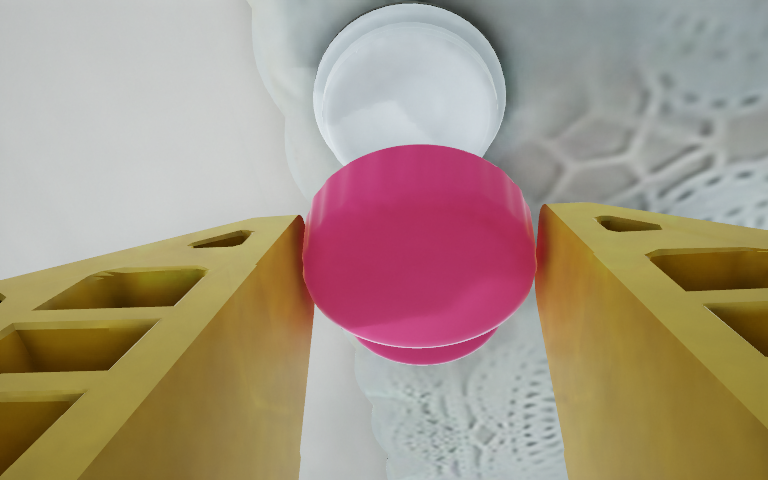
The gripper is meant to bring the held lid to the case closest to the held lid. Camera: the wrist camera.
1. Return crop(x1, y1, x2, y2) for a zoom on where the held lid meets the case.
crop(170, 0, 630, 460)
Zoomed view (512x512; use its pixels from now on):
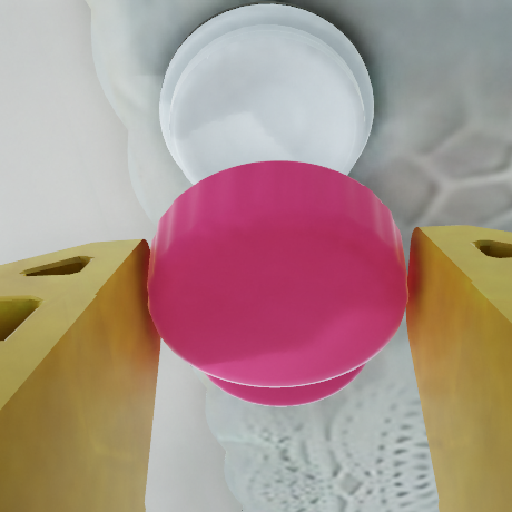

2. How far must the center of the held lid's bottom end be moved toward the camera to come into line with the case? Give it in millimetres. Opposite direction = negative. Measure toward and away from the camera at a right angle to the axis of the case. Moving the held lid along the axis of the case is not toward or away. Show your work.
Leading end at [275, 259], case at [266, 133]
Gap along the axis ≈ 22.1 mm
Pushed straight on, it lands at [272, 166]
Its miss has a component of 33.0 px away from the camera
Scale that way ≈ 6.59 px/mm
Offset = 33.0 / 6.59 = 5.0 mm
Answer: 5.0

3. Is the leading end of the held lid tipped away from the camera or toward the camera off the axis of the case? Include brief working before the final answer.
If it were straight, the held lid would be seen about 36° from end-on
It's seen about 44° from end-on
Its tail end leans 44 - 36 = 8° away from the camera, so its leading end points toward the camera
Answer: Toward

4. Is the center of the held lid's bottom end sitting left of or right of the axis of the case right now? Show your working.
Leading end at [275, 259], case at [266, 133]
Gap along the axis ≈ 22.1 mm
Pushed straight on, it lands at [272, 166]
Its miss has a component of 4.5 px right
Scale that way ≈ 7.35 px/mm
Offset = 4.5 / 7.35 = 0.6 mm
Answer: Right
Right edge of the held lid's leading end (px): [401, 255]
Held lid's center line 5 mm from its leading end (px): [276, 291]
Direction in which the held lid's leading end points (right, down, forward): [0.01, -0.70, 0.71]
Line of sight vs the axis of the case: 26 deg
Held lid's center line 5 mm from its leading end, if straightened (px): [276, 286]
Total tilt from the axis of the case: 8 deg
